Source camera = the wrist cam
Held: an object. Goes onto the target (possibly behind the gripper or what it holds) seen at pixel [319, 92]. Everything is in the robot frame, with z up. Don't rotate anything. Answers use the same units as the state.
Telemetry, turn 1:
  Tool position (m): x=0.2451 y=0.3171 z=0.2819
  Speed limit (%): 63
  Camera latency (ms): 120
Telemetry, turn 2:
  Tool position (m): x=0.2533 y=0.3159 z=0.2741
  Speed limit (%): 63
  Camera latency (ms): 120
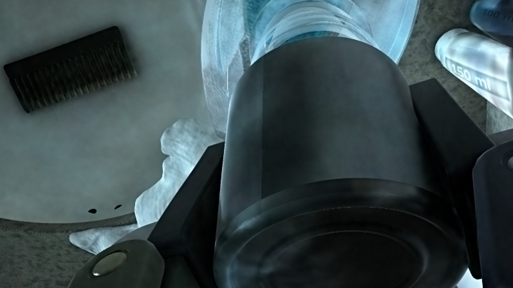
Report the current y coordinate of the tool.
0.3159 m
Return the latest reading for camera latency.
120 ms
